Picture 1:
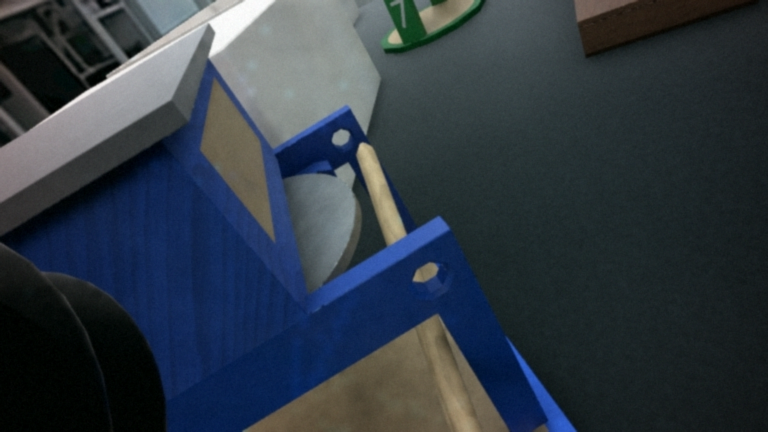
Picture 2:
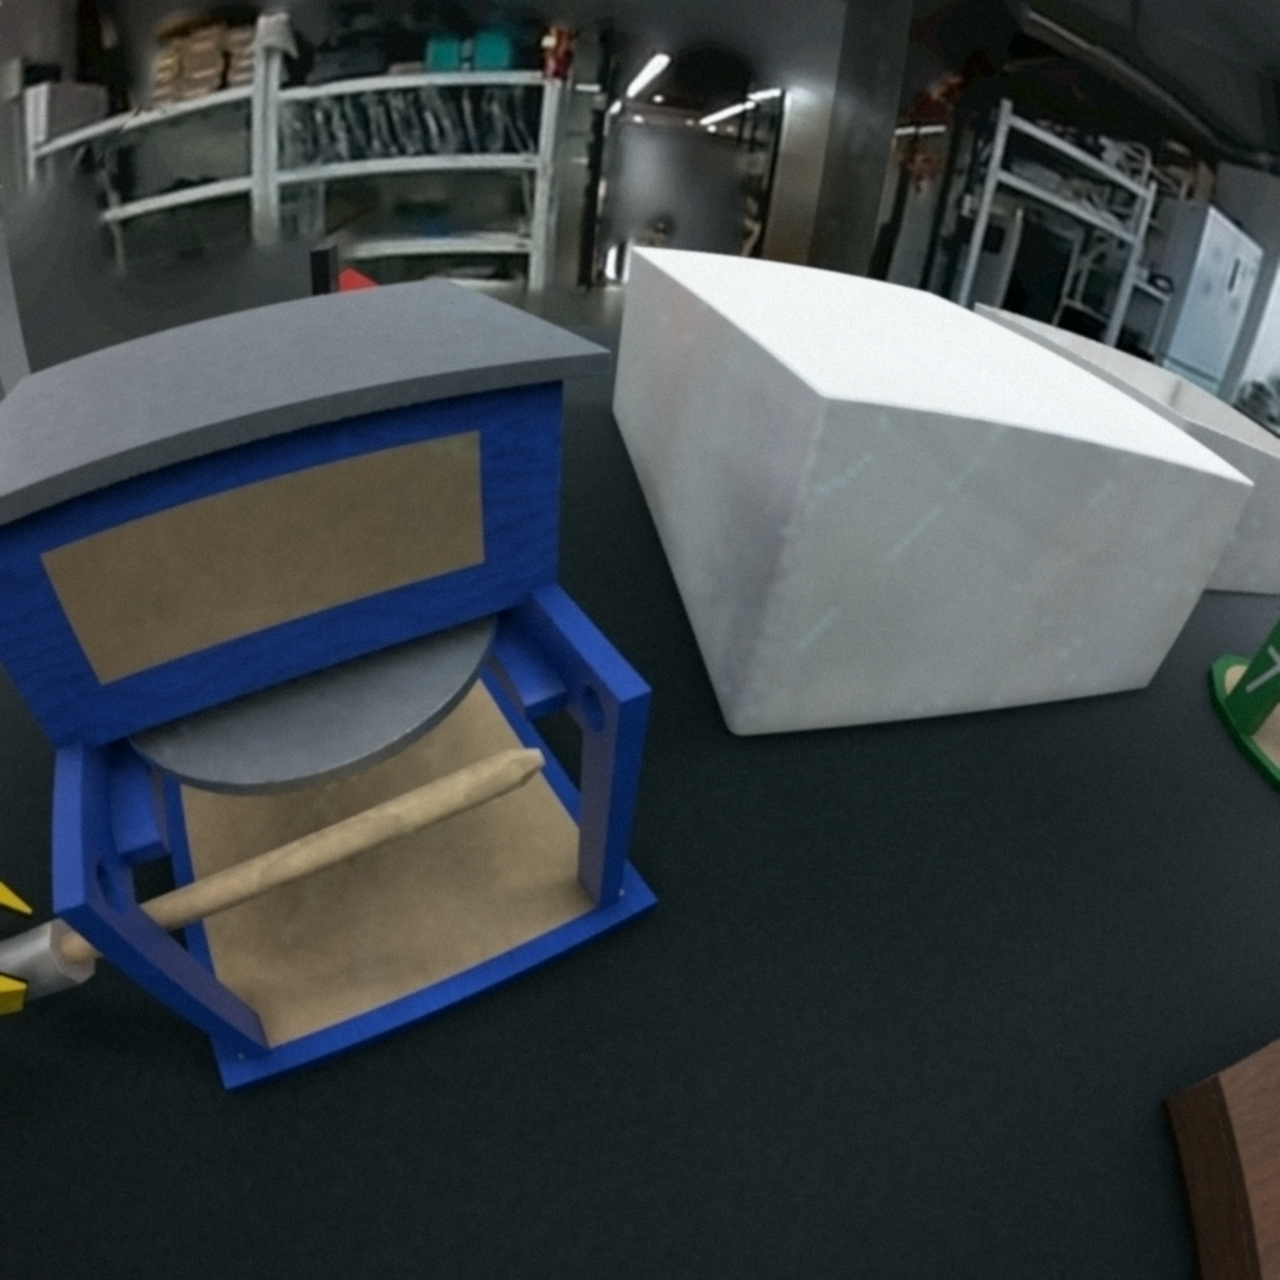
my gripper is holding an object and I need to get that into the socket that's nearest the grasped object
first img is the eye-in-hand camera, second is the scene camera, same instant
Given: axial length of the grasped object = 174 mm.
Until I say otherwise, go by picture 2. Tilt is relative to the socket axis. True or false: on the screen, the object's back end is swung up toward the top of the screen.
False
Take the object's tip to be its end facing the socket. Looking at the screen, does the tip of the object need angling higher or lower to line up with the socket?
Lower
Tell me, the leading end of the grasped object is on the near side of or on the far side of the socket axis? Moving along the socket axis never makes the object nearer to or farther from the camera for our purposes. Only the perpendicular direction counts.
Near side
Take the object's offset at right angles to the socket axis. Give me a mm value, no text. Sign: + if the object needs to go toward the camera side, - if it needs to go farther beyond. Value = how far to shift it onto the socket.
-3.1
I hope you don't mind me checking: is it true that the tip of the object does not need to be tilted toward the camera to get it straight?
Yes
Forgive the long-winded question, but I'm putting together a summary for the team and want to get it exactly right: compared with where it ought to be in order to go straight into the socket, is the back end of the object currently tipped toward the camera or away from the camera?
Away
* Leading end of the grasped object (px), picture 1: (362, 145)
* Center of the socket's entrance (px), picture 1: (342, 139)
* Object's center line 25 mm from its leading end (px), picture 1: (375, 180)
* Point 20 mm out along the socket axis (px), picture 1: (351, 154)
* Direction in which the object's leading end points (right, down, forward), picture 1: [-0.25, -0.69, 0.68]
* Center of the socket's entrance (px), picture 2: (591, 706)
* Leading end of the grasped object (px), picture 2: (542, 755)
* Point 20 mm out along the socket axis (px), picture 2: (511, 739)
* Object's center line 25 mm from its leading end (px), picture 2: (435, 802)
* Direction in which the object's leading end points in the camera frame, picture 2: [0.90, -0.40, 0.19]
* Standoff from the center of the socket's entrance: 15.9 mm
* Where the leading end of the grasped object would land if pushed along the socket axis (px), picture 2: (606, 728)
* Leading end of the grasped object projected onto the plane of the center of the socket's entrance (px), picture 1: (355, 134)
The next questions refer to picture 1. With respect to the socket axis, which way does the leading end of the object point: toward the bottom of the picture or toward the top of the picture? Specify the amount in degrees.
Up, 17°
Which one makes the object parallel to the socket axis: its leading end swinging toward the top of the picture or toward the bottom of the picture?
Down
